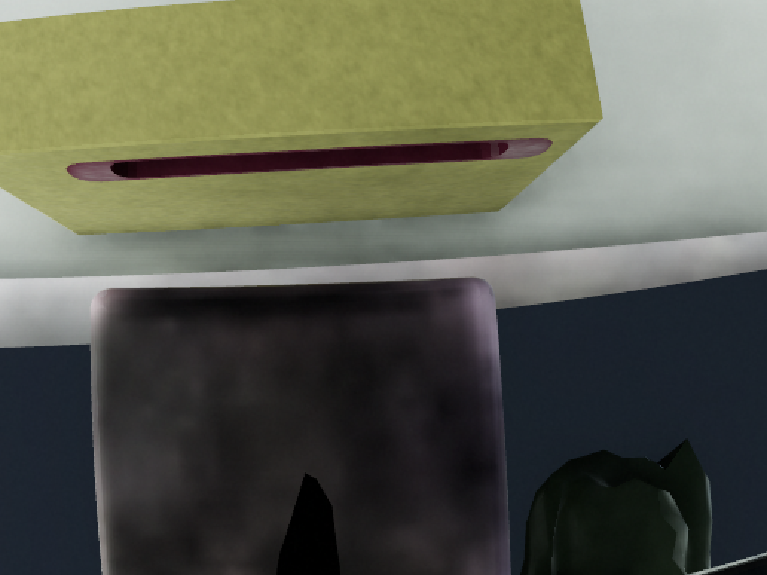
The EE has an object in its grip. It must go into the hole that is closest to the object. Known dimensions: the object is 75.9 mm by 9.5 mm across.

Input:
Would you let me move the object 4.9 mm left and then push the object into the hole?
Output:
Not yet. That move goes the wrong way. Shift the object 4.9 mm right. Then guide it straight in.
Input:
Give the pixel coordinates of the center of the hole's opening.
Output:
(310, 159)
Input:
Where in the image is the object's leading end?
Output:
(291, 284)
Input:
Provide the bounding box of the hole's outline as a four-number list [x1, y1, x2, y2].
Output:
[104, 141, 514, 178]
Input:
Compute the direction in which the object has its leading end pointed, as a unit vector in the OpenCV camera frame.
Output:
[-0.05, -0.97, 0.25]
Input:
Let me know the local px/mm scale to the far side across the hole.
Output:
1.5
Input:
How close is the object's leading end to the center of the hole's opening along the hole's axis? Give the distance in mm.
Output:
23.8 mm
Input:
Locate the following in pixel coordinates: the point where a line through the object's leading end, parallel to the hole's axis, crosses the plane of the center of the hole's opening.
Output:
(284, 161)
